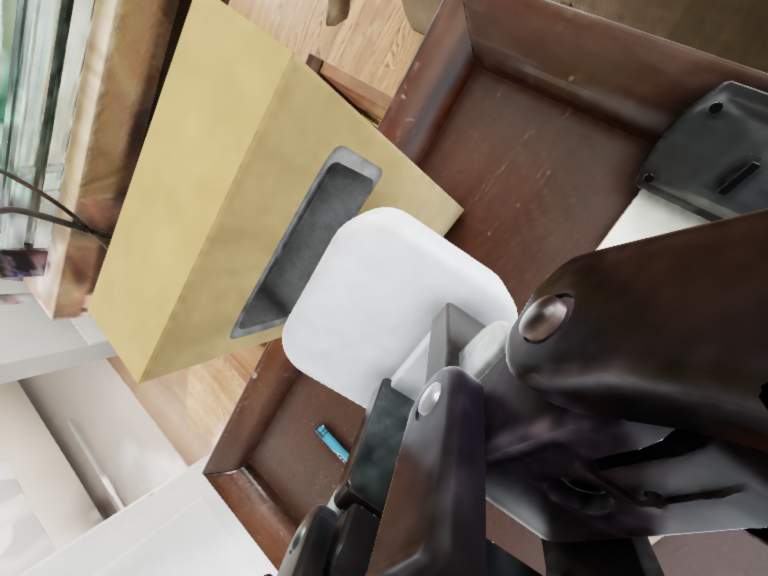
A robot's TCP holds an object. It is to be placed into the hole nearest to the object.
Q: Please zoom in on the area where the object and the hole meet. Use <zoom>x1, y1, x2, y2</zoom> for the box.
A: <zoom>100, 70, 510, 480</zoom>
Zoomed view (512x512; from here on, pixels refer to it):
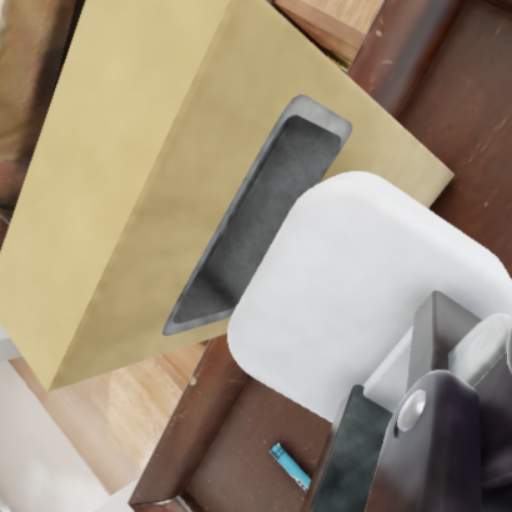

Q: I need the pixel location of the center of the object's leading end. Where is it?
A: (273, 252)

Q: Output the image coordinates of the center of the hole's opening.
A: (255, 231)

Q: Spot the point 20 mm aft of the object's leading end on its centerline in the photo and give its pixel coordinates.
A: (338, 296)

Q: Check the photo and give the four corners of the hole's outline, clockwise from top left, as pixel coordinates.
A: (289, 109), (344, 139), (233, 309), (164, 327)

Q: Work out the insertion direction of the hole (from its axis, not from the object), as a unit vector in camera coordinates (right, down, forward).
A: [-0.71, -0.65, 0.26]

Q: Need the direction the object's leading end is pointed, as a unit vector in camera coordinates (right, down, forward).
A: [-0.83, -0.56, -0.05]

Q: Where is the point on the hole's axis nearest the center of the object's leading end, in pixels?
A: (279, 255)

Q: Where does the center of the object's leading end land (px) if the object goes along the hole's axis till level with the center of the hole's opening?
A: (248, 228)

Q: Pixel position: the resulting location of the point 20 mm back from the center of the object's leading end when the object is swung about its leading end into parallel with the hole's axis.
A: (327, 305)

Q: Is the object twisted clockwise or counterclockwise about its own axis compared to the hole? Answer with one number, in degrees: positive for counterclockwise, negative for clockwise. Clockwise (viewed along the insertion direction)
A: 2.5

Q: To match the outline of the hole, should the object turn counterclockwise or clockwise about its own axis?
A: Clockwise

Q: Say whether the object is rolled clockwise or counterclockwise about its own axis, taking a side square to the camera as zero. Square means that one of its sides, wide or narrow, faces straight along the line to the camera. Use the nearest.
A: Counterclockwise

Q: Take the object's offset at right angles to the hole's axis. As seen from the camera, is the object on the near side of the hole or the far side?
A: near

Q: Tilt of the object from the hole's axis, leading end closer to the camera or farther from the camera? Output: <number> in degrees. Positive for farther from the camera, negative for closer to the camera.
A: -16.5

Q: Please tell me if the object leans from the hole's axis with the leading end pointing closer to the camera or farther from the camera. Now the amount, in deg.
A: 16.5° closer

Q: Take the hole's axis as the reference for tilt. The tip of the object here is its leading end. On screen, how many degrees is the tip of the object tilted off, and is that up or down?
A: 10.6°, down

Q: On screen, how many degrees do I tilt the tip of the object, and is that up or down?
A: 10.6°, up

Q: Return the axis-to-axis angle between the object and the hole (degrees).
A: 19.5
